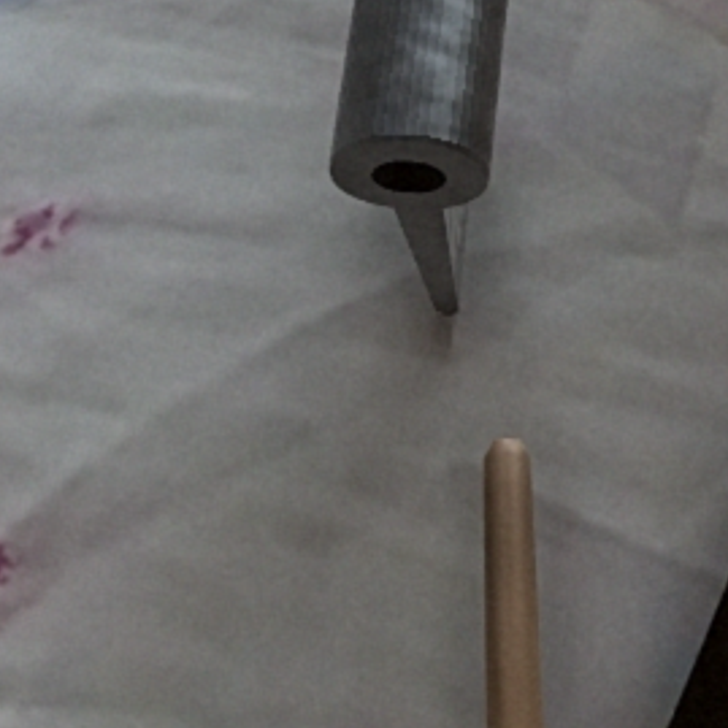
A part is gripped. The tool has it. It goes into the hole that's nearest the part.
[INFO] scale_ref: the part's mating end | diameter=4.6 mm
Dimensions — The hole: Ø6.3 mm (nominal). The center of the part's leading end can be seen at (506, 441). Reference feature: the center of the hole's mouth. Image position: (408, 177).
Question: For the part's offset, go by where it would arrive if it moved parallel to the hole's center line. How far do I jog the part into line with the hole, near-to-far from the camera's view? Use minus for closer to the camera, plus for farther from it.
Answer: -1.8 mm
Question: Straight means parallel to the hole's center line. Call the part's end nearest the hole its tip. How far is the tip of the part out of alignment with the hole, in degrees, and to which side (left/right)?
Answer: 6 degrees, left
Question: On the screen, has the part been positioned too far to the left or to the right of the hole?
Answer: It has been positioned too far to the right.
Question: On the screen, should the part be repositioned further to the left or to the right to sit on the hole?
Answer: It should be repositioned further to the left.
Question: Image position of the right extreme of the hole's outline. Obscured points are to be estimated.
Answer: (446, 179)
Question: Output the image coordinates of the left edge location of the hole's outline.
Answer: (371, 175)
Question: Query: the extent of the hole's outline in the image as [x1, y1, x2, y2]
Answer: [371, 160, 446, 193]
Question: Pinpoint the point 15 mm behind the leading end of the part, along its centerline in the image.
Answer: (511, 619)
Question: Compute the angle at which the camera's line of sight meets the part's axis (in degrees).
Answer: 78
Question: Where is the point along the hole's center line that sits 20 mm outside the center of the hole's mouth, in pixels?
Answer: (386, 391)
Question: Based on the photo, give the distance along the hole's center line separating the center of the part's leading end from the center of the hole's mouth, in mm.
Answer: 23.2
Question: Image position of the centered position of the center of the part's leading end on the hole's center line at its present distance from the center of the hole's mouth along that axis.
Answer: (383, 427)
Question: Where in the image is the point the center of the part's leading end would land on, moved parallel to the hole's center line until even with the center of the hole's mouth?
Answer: (525, 195)
